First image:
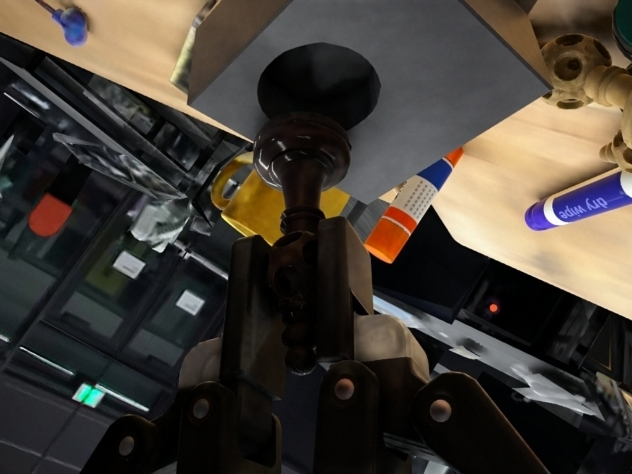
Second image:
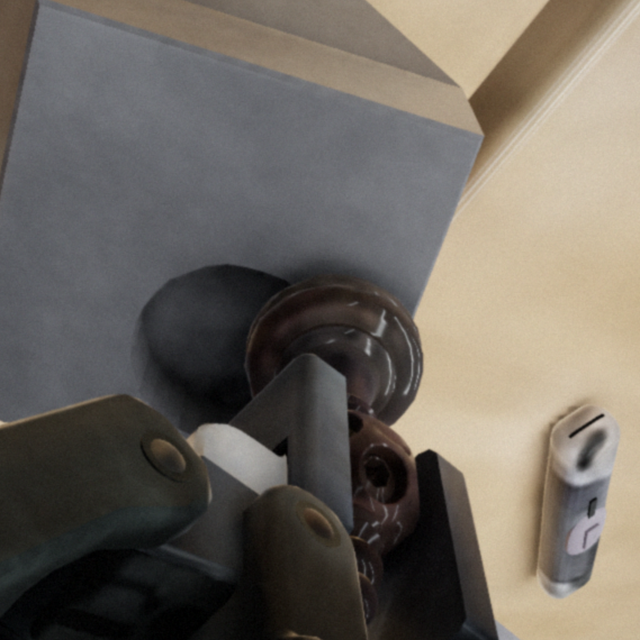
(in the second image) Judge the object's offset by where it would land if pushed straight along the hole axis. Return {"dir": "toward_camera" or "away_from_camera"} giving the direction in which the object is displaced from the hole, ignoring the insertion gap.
{"dir": "toward_camera"}

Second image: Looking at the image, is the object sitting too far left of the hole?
No

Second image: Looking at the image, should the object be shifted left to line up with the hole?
Yes
